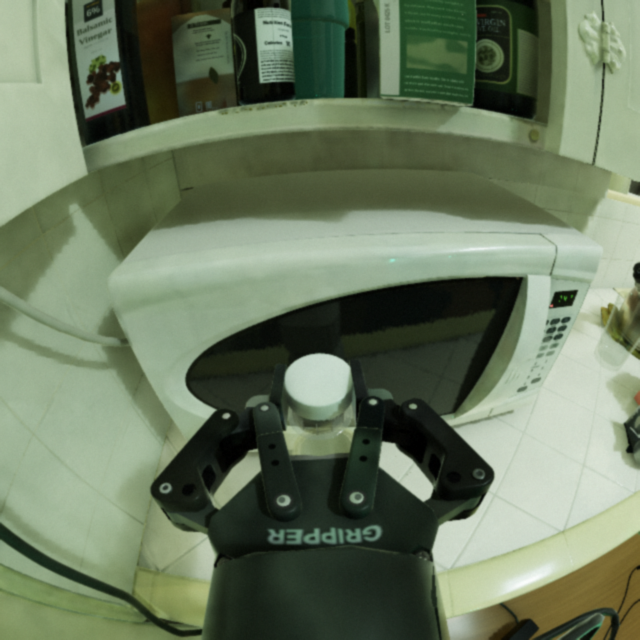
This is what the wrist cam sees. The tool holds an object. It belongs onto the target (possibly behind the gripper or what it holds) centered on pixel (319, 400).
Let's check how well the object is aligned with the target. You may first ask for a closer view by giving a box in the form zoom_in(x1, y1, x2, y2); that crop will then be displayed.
zoom_in(270, 340, 370, 440)
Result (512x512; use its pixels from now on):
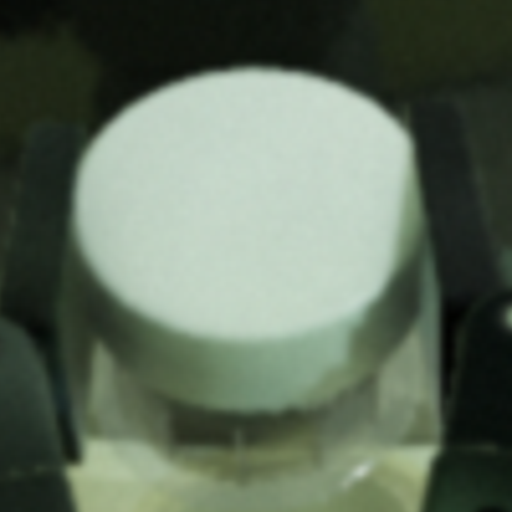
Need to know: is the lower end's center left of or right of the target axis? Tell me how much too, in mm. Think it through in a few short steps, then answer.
Lower end at [253, 269], target at [250, 311]
Gap along the axis ≈ 2.0 mm
Pushed straight on, it lands at [254, 279]
Its miss has a component of 6.0 px right
Scale that way ≈ 8.65 px/mm
Offset = 6.0 / 8.65 = 0.7 mm
Answer: Right, 0.7 mm
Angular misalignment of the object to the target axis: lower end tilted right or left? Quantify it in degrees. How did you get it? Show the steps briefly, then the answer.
Lower end at [253, 269]
10 mm back along its center line: [250, 213]
If it were straight, that would be at [249, 212]
The difference has a component of 0.6 px right
At about 8.98 px/mm, that's 0.6 / 8.98 = 0.1 mm
Its upper end leans asin(0.1 / 10) = 1° that way, so its lower end points left
Answer: Left, 1 deg
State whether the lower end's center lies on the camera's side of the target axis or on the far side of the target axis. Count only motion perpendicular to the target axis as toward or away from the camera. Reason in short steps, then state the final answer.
Lower end at [253, 269], target at [250, 311]
Gap along the axis ≈ 2.0 mm
Pushed straight on, it lands at [254, 279]
Its miss has a component of 32.0 px away from the camera
Scale that way ≈ 6.71 px/mm
Offset = 32.0 / 6.71 = 4.8 mm
Answer: Far side
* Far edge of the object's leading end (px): [243, 143]
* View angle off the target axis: 38 deg
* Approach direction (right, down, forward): [0.05, 0.79, 0.61]
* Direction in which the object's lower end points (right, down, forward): [0.04, 0.79, 0.62]
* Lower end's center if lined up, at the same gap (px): [250, 301]
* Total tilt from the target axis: 1 deg
